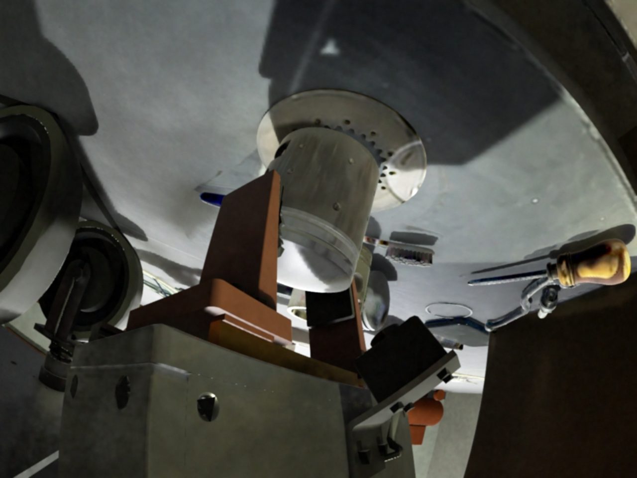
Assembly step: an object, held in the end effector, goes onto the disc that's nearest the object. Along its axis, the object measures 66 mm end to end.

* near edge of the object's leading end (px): (337, 130)
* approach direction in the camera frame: [0.24, -0.86, 0.45]
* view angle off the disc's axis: 47.9 degrees
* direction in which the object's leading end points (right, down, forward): [0.30, -0.85, 0.42]
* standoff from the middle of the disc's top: 6 mm
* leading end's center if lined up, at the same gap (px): (336, 171)
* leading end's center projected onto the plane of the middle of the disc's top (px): (330, 159)

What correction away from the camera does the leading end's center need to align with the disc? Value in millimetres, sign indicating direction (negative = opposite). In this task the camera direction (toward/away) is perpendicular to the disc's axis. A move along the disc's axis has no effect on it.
1

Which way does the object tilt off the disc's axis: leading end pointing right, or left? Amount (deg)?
right, 3.2 degrees

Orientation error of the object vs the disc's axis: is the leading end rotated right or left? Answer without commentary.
right
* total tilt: 3.5 degrees
